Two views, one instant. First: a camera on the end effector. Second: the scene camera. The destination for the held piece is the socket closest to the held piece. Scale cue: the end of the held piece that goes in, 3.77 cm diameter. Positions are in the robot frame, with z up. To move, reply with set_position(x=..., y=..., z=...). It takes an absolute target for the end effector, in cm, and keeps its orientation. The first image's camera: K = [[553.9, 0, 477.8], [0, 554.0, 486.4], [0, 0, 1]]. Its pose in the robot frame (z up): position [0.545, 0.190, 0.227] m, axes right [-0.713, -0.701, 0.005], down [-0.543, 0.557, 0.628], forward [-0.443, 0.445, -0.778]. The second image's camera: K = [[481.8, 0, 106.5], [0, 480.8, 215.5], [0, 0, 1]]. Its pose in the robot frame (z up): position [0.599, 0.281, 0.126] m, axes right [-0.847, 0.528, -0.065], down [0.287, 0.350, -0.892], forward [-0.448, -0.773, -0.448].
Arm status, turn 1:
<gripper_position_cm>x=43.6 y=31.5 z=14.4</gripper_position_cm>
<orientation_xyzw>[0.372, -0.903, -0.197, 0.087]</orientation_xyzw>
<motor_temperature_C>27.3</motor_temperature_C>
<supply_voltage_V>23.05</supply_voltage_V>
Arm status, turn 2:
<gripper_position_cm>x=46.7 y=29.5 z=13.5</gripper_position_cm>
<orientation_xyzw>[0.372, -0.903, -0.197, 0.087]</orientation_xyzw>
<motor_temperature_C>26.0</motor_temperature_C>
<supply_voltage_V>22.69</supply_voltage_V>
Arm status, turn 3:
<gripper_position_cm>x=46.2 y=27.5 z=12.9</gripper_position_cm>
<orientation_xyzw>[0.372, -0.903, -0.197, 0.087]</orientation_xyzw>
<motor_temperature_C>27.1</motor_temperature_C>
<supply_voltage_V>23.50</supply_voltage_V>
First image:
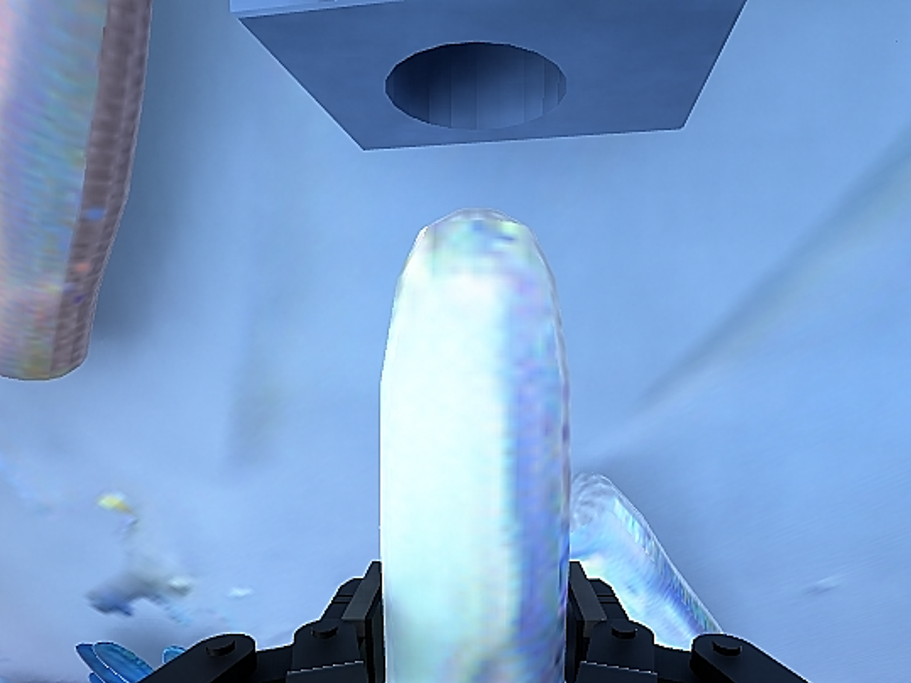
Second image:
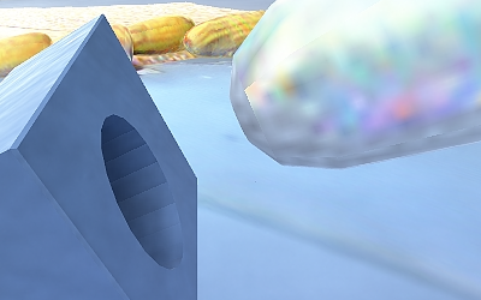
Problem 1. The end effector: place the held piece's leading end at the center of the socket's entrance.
set_position(x=47.6, y=26.0, z=11.2)
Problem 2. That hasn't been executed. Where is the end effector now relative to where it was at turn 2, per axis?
x=-0.5 y=-2.0 z=-0.6
